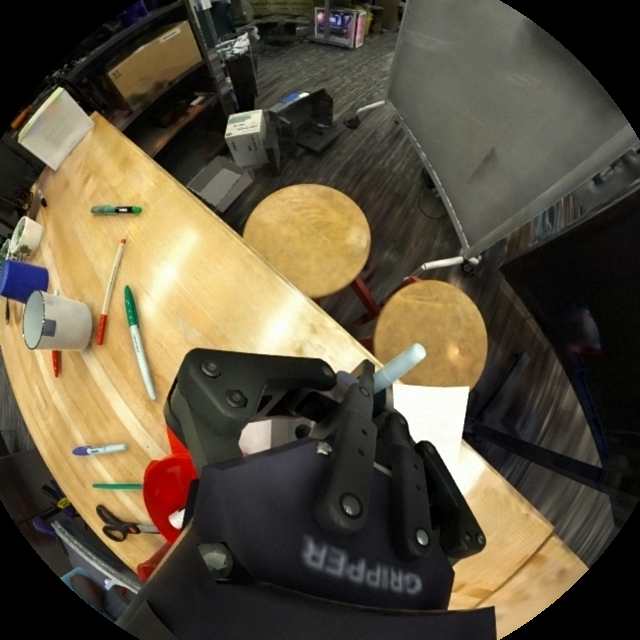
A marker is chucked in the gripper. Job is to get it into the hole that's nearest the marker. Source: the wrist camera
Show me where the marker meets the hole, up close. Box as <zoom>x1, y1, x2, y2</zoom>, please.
<zoom>250, 380, 350, 480</zoom>
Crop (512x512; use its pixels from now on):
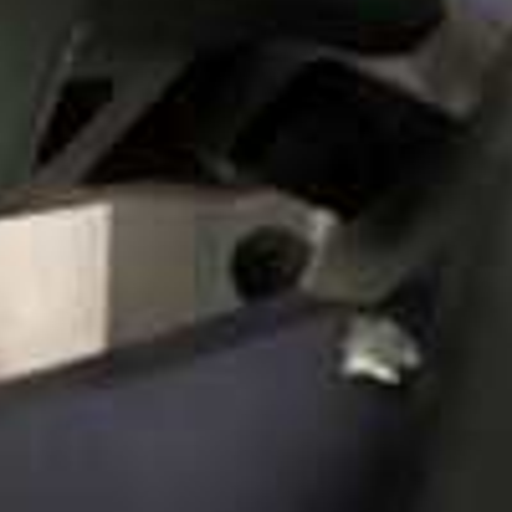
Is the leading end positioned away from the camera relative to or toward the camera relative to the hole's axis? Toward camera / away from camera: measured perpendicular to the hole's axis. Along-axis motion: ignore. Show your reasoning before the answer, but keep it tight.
Leading end at (316, 239), hole at (276, 272)
Gap along the axis ≈ 18.9 mm
Pushed straight in, it lands at (260, 269)
Its miss has a component of 11.9 px toward the camera
Scale that way ≈ 5.57 px/mm
Offset = 11.9 / 5.57 = 2.1 mm
Answer: toward
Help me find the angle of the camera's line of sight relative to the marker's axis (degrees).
33°
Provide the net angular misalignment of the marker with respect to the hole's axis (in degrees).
2°
